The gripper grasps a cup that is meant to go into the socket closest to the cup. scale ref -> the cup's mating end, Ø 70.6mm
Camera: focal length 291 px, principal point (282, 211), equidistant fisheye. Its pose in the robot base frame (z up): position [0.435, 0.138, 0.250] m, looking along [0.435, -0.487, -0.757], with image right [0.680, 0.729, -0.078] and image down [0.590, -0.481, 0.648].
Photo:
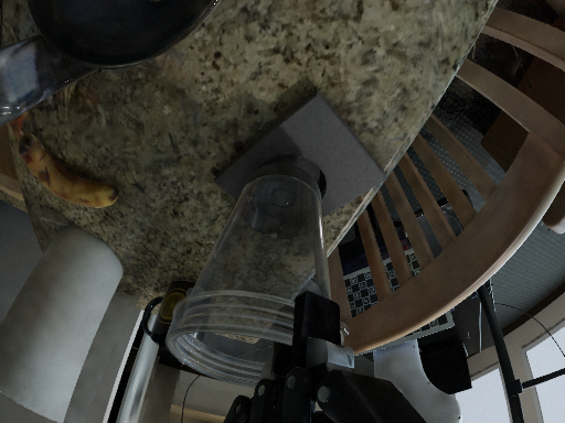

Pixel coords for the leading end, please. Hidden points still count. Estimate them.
(282, 194)
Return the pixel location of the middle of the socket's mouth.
(289, 186)
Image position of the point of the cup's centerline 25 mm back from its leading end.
(279, 211)
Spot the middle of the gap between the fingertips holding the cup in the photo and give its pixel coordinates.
(308, 305)
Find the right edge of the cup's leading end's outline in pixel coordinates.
(319, 199)
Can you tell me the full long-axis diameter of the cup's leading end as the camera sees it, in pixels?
74
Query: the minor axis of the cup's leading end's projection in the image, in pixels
58
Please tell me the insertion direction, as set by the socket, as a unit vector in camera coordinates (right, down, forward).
[0.08, -0.65, 0.76]
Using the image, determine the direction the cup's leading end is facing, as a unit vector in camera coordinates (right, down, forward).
[0.11, -0.65, 0.75]
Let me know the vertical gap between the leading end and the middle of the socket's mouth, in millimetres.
21
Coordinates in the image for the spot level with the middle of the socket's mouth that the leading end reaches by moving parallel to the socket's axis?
(284, 181)
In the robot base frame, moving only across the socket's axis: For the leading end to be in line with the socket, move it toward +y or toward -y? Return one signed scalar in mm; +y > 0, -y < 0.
0
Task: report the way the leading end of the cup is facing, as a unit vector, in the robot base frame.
[0.02, 0.03, -1.00]
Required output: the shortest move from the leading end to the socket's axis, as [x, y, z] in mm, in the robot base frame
[8.1, -0.5, 0.0]
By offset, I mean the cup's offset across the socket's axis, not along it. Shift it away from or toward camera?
Away
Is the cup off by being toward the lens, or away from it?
Toward the lens, 6 mm.
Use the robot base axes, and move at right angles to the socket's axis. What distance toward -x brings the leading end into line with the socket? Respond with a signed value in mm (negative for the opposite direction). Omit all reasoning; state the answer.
-8
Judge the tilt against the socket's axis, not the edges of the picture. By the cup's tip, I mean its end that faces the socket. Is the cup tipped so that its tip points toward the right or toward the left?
Its tip points toward the right.
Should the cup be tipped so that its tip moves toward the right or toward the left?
Its tip should move toward the left.
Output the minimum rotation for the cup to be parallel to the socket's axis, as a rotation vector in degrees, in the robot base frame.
[-2, 1, 0]
